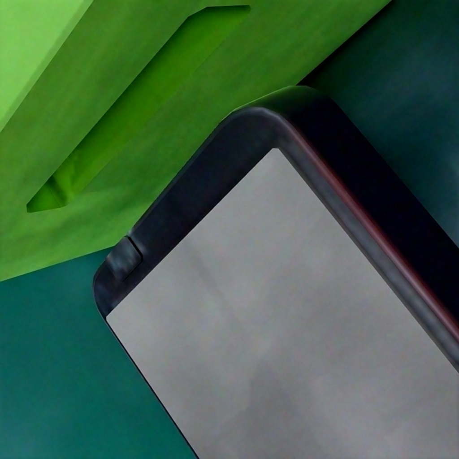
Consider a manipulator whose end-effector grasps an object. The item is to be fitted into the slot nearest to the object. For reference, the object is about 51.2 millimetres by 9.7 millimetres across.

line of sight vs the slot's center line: 65°
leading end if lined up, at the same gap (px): (175, 202)
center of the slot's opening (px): (123, 122)
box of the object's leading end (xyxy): [89, 78, 279, 274]

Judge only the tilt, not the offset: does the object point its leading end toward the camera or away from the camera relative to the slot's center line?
away

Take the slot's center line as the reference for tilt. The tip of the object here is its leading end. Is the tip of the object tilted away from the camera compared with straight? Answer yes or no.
yes
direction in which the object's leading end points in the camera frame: [-0.60, -0.79, 0.14]
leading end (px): (169, 194)
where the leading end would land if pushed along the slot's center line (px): (112, 108)

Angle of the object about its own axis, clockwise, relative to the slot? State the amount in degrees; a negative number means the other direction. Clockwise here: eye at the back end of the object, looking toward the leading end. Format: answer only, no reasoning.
-8

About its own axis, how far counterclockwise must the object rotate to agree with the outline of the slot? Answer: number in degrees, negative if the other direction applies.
-8

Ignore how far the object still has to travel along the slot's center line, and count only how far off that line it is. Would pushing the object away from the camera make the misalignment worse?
No
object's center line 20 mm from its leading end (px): (251, 305)
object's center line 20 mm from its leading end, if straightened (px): (244, 310)

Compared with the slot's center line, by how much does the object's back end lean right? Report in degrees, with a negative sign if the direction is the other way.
3

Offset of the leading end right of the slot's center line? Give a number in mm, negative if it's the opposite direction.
0

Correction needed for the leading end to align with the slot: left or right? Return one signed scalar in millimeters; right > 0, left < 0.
0
